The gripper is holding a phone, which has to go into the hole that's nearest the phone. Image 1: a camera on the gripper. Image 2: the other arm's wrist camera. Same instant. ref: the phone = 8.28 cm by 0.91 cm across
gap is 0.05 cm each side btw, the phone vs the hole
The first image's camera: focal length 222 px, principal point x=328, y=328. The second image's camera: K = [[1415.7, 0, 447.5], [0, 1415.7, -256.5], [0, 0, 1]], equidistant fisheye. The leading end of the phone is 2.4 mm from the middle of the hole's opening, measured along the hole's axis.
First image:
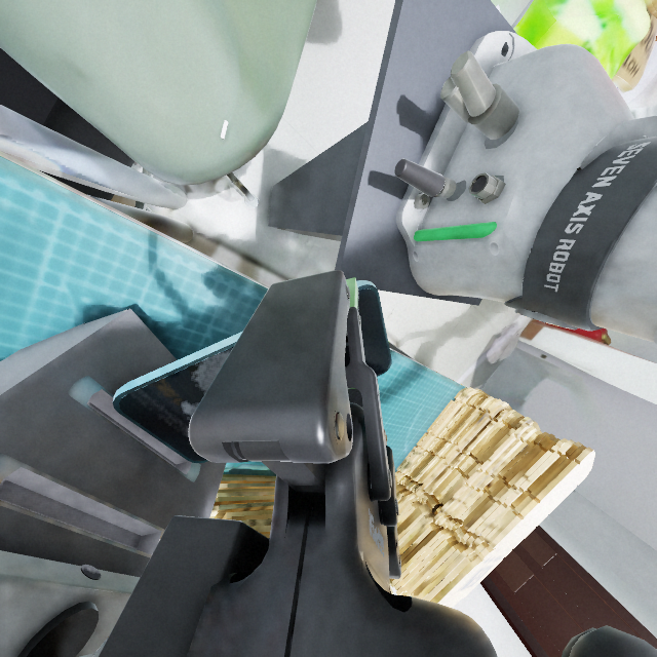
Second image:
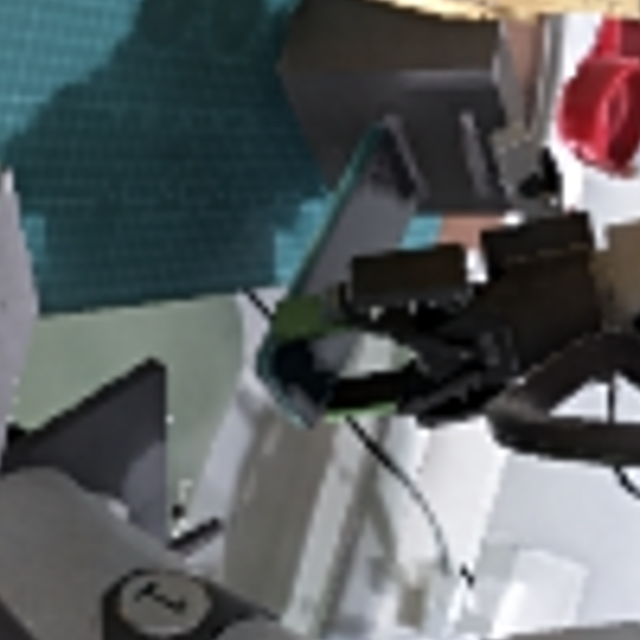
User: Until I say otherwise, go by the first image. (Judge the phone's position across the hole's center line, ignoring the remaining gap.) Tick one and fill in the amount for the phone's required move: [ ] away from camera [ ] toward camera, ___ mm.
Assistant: Toward camera, 4 mm
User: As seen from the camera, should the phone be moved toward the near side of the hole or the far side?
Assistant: near
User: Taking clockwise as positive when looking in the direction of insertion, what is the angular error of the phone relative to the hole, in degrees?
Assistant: -2°
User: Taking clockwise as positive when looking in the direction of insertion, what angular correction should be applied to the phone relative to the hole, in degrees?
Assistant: 2°
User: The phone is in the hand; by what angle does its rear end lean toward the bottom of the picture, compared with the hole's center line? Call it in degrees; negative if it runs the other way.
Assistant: -11
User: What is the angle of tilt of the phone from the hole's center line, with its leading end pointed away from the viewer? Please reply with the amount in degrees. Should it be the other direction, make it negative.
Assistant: -9
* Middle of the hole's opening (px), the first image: x=149, y=437
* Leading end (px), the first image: x=157, y=434
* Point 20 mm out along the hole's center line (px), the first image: x=177, y=429
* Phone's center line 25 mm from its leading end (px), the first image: x=194, y=416
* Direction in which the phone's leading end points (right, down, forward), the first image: [-0.90, 0.42, -0.10]
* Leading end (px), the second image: x=400, y=157
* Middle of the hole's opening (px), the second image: x=406, y=156
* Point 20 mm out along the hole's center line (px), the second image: x=401, y=184
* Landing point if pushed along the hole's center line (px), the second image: x=400, y=154
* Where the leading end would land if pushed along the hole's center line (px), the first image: x=154, y=435
